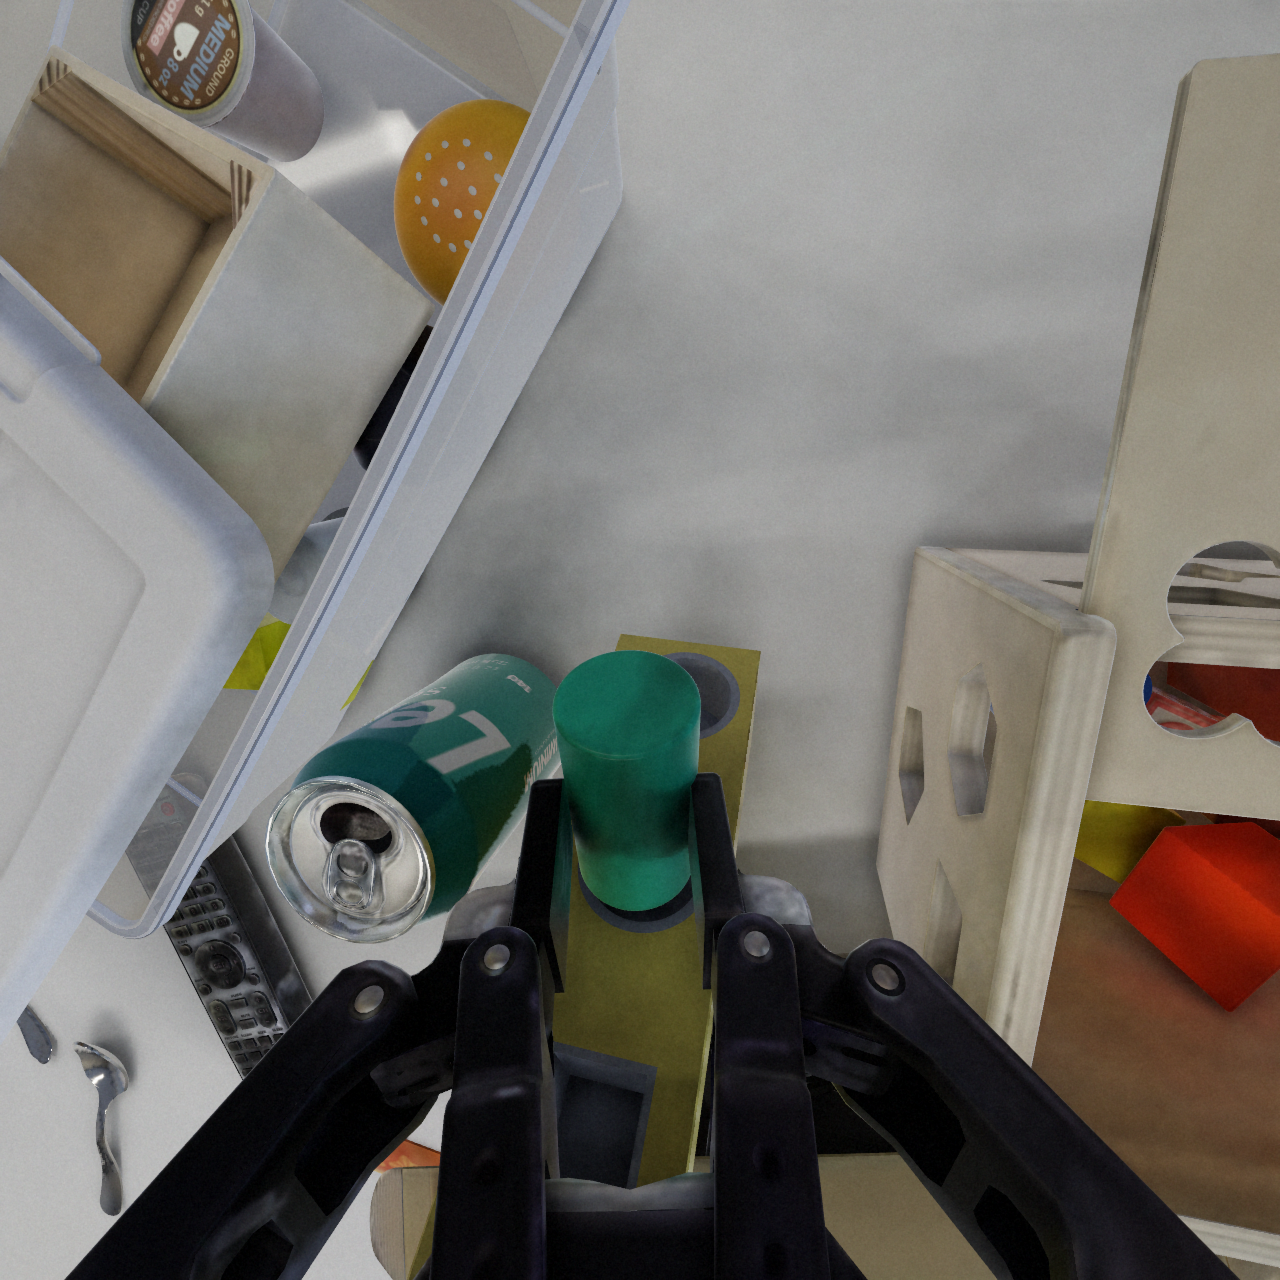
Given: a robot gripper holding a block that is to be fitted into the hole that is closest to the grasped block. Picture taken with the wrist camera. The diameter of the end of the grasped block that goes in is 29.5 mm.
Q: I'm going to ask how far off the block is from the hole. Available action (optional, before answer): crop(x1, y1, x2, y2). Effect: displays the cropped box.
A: crop(530, 620, 870, 960)
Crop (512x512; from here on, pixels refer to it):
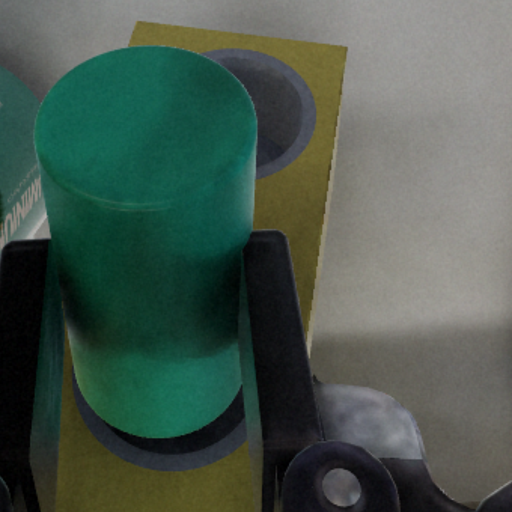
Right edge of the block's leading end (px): x=245, y=345
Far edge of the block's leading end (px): x=150, y=284
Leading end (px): x=160, y=357
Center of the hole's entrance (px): x=173, y=366
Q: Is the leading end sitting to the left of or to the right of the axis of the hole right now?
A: Left
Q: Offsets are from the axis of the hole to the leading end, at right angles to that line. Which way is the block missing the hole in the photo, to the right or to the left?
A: It's missing it to the left.
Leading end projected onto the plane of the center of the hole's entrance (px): x=162, y=369
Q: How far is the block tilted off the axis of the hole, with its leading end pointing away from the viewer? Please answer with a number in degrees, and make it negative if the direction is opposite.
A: -5
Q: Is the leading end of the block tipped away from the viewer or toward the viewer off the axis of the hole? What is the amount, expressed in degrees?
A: Toward, 5°
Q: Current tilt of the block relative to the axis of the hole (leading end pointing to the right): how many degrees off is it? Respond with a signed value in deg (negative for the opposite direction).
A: -2
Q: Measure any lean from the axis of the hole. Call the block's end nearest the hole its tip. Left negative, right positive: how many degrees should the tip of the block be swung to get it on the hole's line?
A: 2°
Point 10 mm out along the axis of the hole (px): x=169, y=340
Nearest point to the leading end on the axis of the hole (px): x=171, y=353
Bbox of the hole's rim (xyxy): [87, 287, 260, 454]
